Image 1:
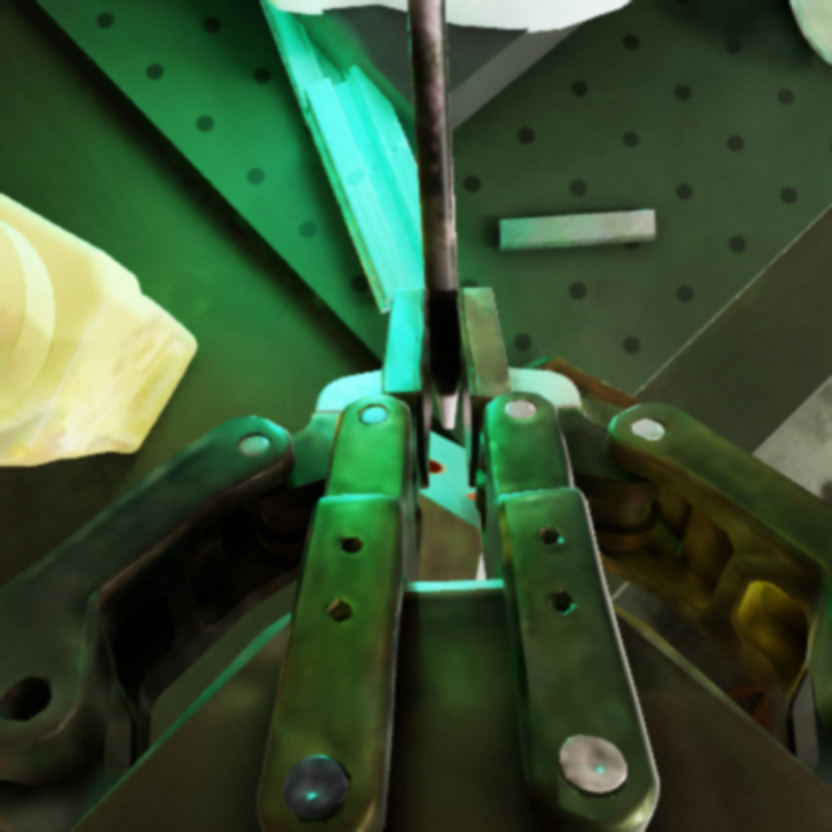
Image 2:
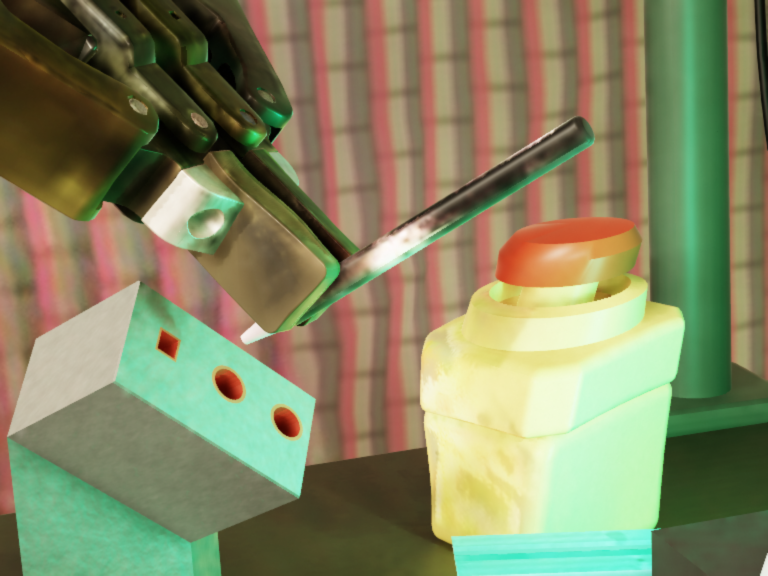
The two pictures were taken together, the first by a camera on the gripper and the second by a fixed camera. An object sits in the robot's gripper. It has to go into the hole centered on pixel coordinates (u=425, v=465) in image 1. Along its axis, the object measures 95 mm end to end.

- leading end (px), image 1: (448, 427)
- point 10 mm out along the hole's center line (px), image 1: (432, 426)
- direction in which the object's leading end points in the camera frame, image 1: [0.06, 0.91, 0.40]
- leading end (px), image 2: (243, 340)
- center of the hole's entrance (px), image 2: (229, 384)
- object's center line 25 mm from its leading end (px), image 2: (328, 288)
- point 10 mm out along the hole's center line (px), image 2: (258, 370)
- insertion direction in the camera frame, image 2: [-0.73, 0.36, 0.59]
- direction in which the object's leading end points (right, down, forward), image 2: [-0.78, 0.47, 0.41]
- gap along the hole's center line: 12.8 mm
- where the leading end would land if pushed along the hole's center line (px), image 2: (206, 358)
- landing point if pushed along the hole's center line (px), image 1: (439, 480)
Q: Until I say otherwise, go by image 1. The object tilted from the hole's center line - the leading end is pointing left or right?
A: right
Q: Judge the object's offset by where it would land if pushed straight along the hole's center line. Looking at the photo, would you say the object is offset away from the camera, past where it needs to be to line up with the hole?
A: No
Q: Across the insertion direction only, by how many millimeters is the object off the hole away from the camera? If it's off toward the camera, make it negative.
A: -7.3 mm
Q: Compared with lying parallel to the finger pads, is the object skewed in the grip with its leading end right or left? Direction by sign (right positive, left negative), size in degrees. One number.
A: 0
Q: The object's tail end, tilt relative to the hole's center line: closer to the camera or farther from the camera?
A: closer
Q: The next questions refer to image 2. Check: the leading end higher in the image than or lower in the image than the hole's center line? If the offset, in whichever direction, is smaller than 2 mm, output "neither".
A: higher
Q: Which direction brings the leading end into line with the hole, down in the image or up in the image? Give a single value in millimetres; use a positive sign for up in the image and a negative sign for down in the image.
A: -7.7
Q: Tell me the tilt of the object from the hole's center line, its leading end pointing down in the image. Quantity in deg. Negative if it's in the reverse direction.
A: 4
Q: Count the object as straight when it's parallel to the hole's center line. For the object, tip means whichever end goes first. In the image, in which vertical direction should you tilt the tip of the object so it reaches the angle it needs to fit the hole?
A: Up
